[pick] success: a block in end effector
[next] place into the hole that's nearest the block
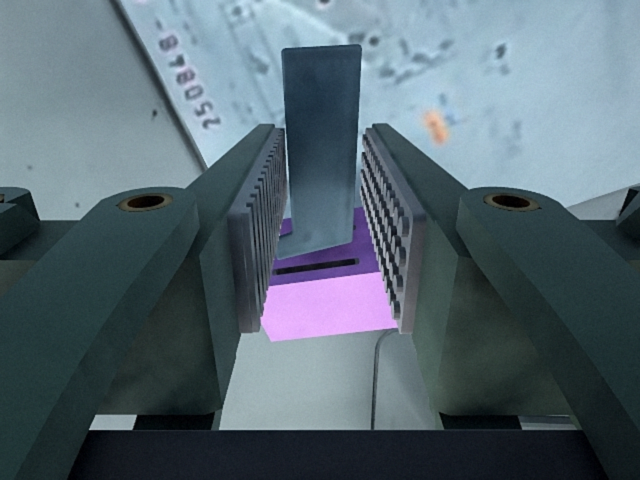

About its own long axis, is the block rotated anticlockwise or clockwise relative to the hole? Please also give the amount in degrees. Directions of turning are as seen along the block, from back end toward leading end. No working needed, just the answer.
Anticlockwise, 25°
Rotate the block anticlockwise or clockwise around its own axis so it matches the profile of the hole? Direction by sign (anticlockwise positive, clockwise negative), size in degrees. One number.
-25
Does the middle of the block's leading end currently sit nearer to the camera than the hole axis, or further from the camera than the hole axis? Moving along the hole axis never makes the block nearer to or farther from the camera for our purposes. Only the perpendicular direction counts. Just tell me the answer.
Nearer
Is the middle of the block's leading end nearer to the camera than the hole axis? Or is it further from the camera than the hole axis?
Nearer
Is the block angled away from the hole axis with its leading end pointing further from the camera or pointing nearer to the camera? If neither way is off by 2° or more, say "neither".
Nearer
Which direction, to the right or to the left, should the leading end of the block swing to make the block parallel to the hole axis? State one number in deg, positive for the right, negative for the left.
+16
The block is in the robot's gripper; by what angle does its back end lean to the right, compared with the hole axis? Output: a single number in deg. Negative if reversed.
+16
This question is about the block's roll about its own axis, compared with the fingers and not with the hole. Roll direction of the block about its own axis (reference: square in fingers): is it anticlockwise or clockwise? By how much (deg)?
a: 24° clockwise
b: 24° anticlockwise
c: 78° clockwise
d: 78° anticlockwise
b
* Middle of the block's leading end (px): [315, 250]
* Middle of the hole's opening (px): [315, 266]
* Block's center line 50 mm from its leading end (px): [319, 104]
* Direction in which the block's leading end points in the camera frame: [-0.03, 0.84, 0.55]
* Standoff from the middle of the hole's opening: 11 mm
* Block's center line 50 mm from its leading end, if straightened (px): [276, 124]
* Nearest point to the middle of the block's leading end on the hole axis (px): [309, 247]
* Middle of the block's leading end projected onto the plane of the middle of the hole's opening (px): [321, 269]
